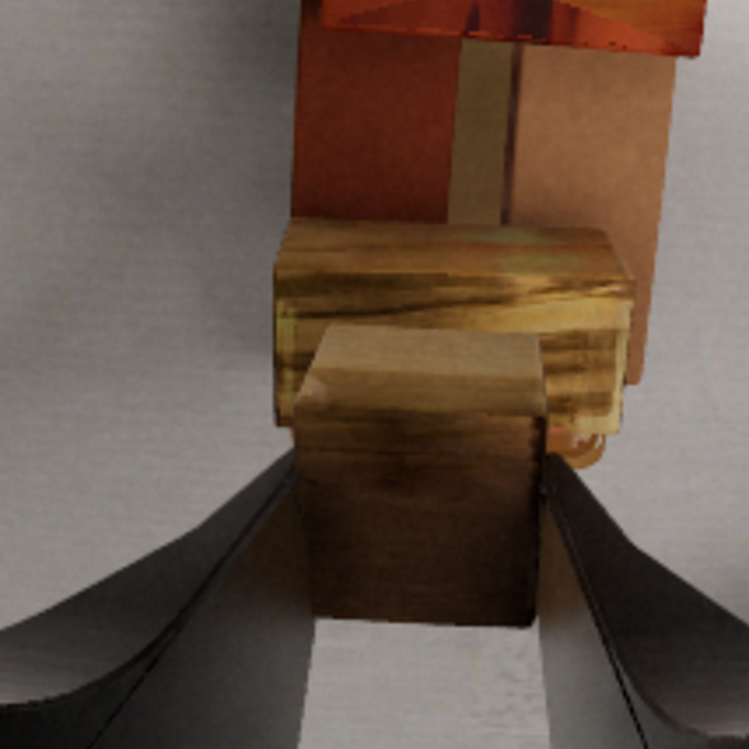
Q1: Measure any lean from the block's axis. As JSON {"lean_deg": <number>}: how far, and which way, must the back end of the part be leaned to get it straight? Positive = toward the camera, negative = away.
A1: {"lean_deg": -3}
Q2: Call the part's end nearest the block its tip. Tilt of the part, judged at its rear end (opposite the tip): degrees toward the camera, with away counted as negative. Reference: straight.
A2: 3°
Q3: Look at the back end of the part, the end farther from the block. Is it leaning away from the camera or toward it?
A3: Toward it
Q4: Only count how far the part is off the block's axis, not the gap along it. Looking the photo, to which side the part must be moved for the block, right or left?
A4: Right
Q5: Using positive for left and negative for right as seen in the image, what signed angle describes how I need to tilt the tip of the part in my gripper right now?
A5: 5°
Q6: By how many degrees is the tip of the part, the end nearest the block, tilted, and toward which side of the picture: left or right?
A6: 5° to the right
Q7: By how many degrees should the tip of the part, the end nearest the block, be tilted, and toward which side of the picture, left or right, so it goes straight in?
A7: 5° to the left
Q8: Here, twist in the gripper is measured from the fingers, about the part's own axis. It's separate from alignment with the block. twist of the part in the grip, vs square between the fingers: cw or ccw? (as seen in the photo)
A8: cw
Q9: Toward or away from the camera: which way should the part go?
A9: Away from the camera
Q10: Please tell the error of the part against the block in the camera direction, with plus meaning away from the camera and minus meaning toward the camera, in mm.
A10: -3 mm
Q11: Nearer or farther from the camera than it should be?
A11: nearer
